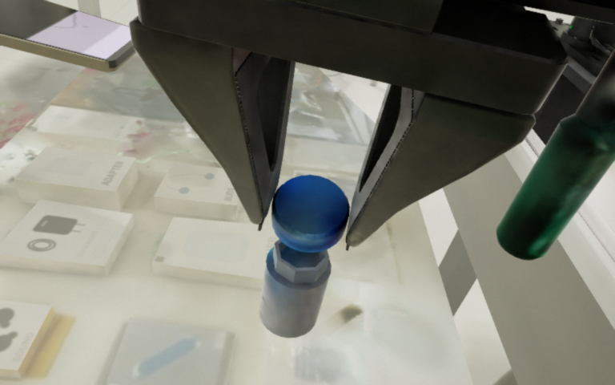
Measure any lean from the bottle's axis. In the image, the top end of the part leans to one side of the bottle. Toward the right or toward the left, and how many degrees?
Toward the left, 2.0°

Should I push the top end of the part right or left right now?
Right

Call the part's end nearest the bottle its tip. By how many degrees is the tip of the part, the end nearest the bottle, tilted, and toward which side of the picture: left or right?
2.0° to the right

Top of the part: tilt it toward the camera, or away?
Away

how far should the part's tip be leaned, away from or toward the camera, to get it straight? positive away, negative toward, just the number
-14.6°
